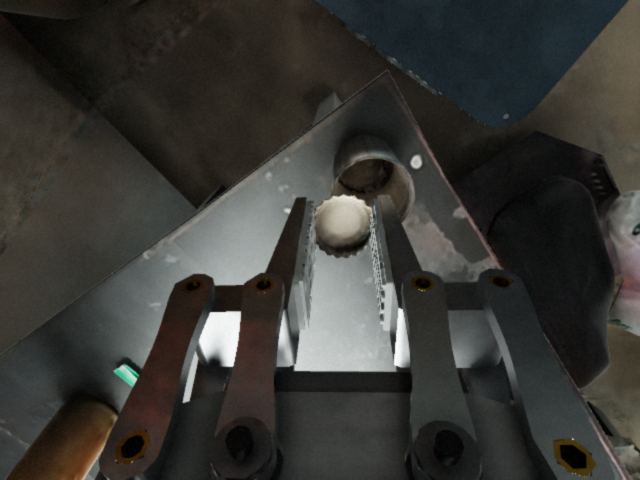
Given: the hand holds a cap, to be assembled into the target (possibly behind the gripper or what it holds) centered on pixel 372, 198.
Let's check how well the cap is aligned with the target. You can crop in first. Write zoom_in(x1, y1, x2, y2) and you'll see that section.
zoom_in(200, 80, 470, 350)
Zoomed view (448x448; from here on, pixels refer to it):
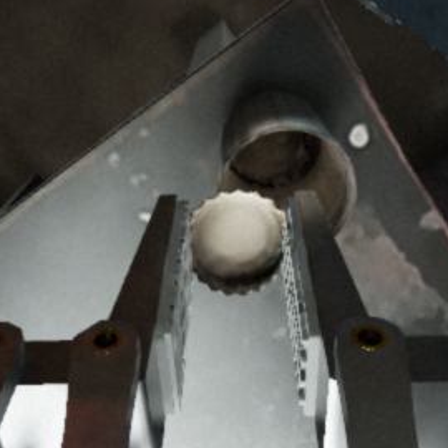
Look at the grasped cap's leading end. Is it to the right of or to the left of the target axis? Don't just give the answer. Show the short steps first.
Leading end at (237, 236), target at (285, 195)
Gap along the axis ≈ 7.9 mm
Pushed straight in, it lands at (236, 224)
Its miss has a component of 52.9 px to the left
Scale that way ≈ 3.67 px/mm
Offset = 52.9 / 3.67 = 14.4 mm
Answer: left
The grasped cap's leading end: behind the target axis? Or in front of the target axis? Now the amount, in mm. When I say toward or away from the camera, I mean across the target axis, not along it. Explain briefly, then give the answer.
Leading end at (237, 236), target at (285, 195)
Gap along the axis ≈ 7.9 mm
Pushed straight in, it lands at (236, 224)
Its miss has a component of 20.9 px away from the viewer
Scale that way ≈ 3.38 px/mm
Offset = 20.9 / 3.38 = 6.2 mm
Answer: behind, 6.2 mm
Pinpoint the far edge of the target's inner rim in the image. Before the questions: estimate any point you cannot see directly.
(293, 256)
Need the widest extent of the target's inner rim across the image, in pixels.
137 px
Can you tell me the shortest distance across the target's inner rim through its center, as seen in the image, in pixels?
126 px
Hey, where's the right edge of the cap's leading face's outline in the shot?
(285, 229)
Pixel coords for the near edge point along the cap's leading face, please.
(229, 191)
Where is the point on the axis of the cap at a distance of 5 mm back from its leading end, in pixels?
(237, 243)
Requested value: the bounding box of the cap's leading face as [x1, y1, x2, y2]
[189, 190, 285, 280]
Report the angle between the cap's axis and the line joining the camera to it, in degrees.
21 degrees
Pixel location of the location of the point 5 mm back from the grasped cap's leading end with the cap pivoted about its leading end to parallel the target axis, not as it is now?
(237, 244)
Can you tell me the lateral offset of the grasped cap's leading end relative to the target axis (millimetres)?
15.7 mm
